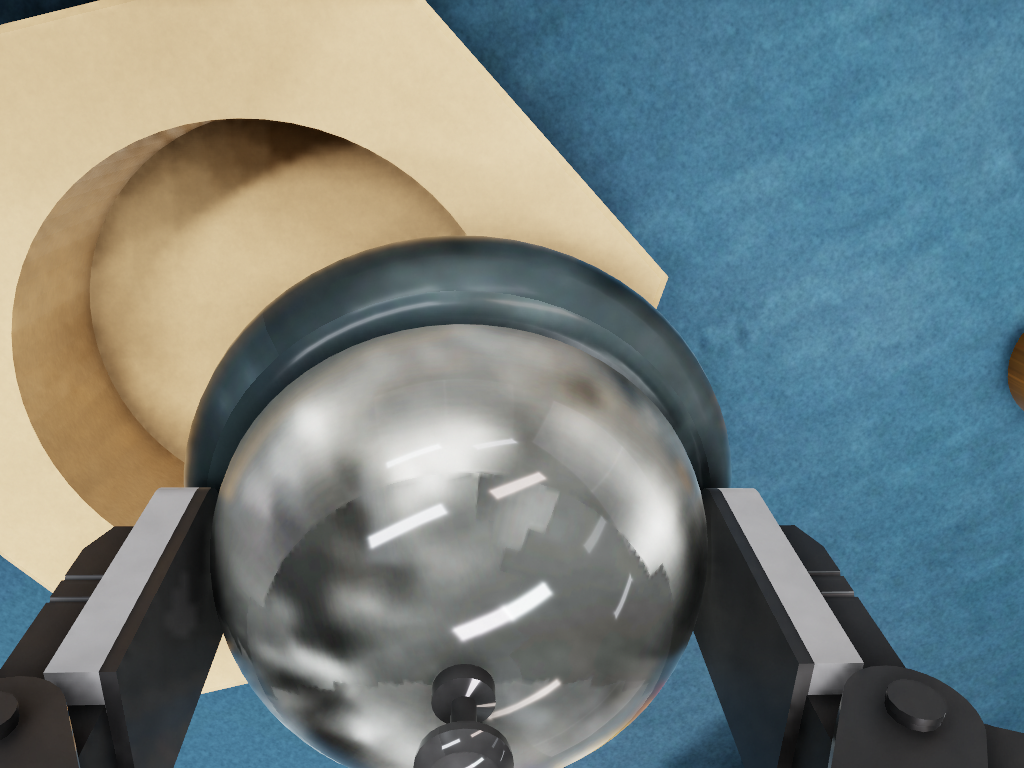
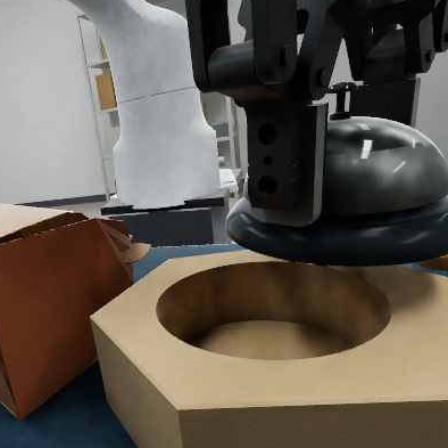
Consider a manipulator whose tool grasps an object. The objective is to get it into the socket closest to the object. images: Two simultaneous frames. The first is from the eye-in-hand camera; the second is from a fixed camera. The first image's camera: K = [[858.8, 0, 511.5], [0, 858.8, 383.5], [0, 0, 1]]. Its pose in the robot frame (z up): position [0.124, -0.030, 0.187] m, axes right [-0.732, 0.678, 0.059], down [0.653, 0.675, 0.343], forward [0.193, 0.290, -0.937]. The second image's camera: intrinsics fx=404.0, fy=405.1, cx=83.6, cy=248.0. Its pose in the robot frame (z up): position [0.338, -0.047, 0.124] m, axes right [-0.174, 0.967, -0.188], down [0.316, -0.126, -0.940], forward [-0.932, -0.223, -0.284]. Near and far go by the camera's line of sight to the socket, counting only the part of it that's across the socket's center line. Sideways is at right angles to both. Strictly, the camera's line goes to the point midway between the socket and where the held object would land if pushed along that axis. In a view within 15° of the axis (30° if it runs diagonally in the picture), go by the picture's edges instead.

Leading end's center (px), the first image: [462, 494]
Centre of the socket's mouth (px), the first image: [266, 372]
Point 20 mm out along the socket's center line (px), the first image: [238, 417]
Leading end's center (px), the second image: [332, 225]
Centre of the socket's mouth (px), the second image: [260, 299]
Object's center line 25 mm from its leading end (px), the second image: [336, 162]
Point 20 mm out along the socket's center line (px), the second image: [257, 252]
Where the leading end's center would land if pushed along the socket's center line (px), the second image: [333, 276]
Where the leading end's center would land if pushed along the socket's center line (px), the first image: [462, 437]
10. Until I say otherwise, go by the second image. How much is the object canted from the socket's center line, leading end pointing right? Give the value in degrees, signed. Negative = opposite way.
-3
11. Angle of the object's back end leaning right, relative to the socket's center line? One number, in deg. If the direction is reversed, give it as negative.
3
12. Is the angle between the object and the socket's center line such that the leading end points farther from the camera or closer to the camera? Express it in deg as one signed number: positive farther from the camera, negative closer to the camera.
2
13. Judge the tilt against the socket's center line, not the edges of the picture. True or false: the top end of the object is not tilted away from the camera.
True
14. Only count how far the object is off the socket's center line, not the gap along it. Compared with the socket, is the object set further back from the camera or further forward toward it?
Further back
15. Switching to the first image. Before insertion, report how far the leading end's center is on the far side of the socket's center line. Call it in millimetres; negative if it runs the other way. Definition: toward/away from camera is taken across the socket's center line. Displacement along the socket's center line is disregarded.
2
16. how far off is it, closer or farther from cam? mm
farther, 2 mm
